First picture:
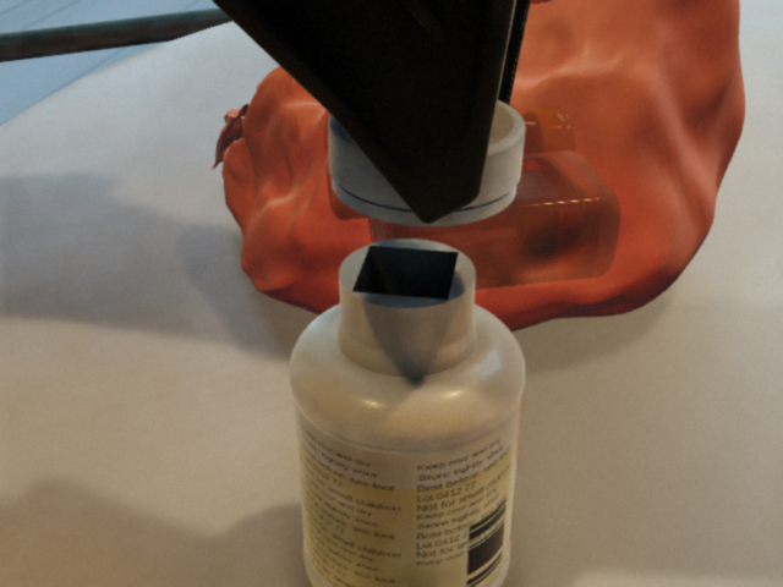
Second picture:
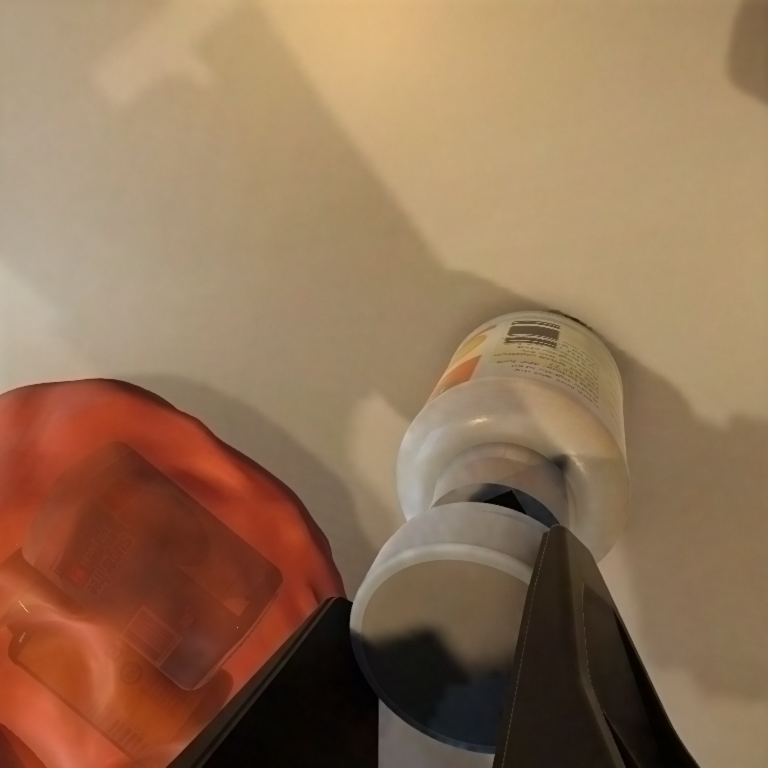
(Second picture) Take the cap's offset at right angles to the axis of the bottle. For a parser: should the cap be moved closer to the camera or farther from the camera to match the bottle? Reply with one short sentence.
It should be moved farther from the camera.

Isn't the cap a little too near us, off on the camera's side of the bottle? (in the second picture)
Yes

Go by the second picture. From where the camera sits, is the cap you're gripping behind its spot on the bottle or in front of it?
In front
